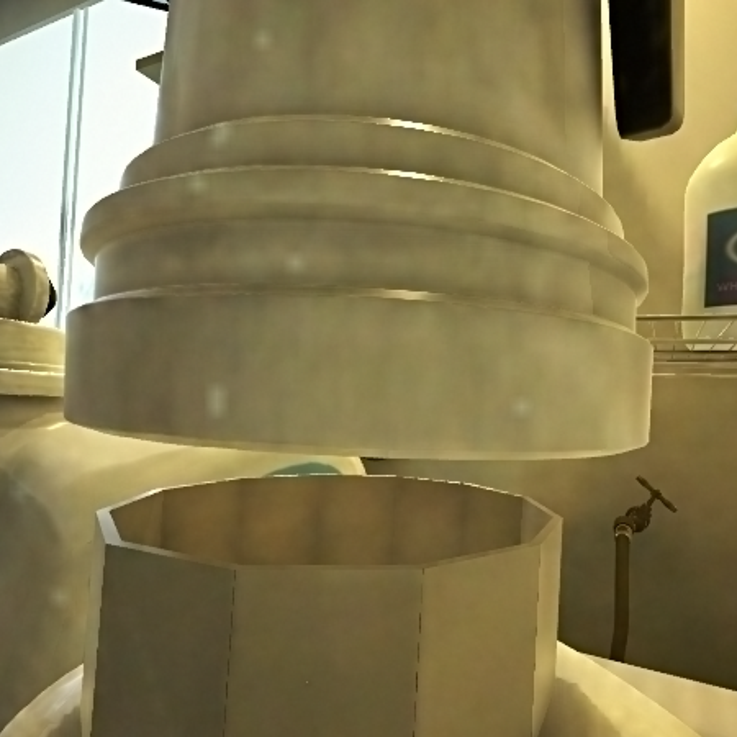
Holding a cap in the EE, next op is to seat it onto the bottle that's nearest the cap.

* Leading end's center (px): [380, 431]
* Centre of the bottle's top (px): [353, 501]
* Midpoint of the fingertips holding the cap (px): [463, 216]
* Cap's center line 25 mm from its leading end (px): [389, 265]
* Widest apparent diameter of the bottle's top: 458 px
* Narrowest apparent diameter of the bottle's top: 93 px
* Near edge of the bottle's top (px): [341, 568]
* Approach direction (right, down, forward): [-0.04, 1.00, -0.04]
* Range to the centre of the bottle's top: 8.1 cm
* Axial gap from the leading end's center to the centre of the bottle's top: 11 mm
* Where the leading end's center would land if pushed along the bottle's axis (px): [376, 508]
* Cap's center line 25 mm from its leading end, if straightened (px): [388, 266]
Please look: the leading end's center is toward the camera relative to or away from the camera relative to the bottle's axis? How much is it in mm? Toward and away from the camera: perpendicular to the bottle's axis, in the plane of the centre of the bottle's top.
Toward, 5 mm
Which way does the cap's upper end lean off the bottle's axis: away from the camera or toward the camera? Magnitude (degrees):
Toward, 1°
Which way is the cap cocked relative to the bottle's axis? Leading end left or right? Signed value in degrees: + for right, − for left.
0
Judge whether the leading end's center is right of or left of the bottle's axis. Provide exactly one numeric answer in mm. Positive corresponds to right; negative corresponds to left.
4
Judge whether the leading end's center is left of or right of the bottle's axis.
Right
